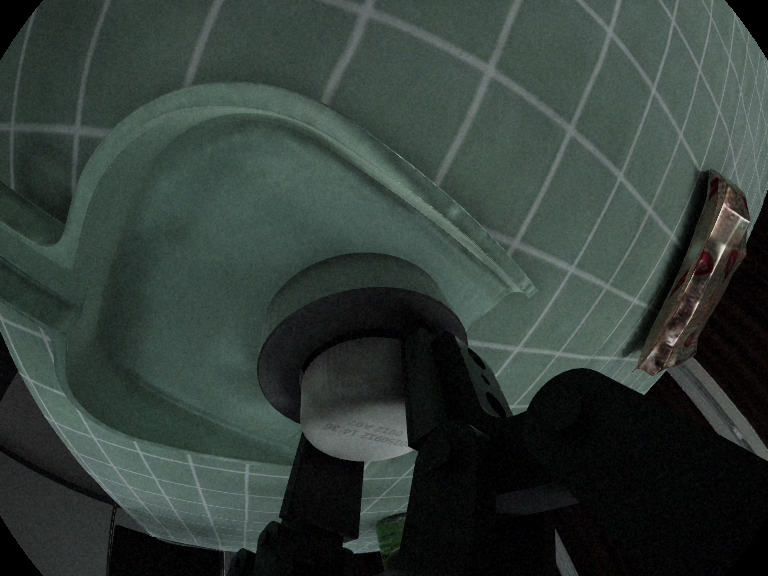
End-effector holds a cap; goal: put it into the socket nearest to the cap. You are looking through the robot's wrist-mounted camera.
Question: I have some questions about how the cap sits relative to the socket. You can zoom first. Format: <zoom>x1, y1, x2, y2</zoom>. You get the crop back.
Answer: <zoom>230, 250, 470, 490</zoom>
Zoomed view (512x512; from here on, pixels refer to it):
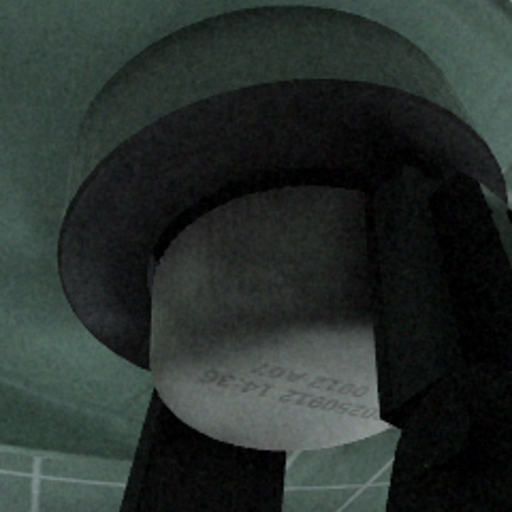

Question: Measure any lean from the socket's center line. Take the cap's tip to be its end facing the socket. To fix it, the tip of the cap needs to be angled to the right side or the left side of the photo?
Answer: It needs to be angled to the left side.

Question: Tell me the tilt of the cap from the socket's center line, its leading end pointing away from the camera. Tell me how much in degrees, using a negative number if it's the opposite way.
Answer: 3

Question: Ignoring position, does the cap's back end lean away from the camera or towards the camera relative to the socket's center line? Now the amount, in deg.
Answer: 3° towards
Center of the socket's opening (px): (292, 275)
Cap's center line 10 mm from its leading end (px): (305, 347)
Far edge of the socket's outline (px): (309, 349)
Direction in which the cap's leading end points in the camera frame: [-0.14, -0.51, 0.85]
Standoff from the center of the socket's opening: 4 mm
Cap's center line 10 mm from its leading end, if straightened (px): (310, 349)
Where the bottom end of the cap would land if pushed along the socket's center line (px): (293, 274)
